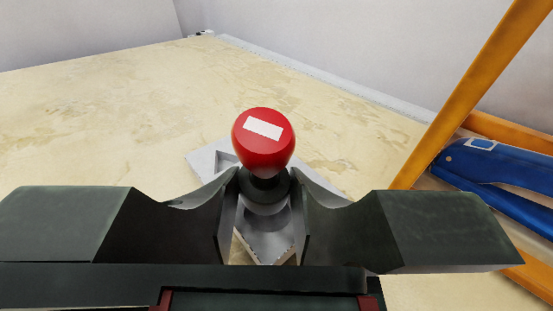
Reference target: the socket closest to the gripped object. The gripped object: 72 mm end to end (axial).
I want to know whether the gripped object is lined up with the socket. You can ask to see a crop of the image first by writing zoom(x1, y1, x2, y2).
zoom(170, 50, 390, 270)
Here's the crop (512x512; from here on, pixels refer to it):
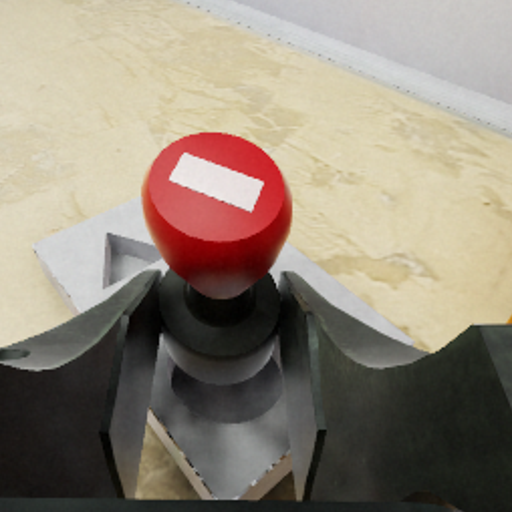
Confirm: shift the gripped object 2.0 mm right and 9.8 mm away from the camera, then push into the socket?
No. That move goes the wrong way. Swing the gripped object's tail end 11 degrees away from the camera, pivoting on its leading end. Move the gripped object 2.0 mm right and 9.8 mm toward the camera. Then push it straight in.
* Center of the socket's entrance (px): x=226, y=365
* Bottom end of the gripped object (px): x=218, y=328
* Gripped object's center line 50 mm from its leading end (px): x=213, y=243
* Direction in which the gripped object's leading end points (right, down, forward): [-0.02, 0.57, 0.82]
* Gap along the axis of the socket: 6.8 mm
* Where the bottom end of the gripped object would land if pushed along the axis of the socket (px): x=219, y=340
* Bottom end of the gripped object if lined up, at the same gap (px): x=226, y=353
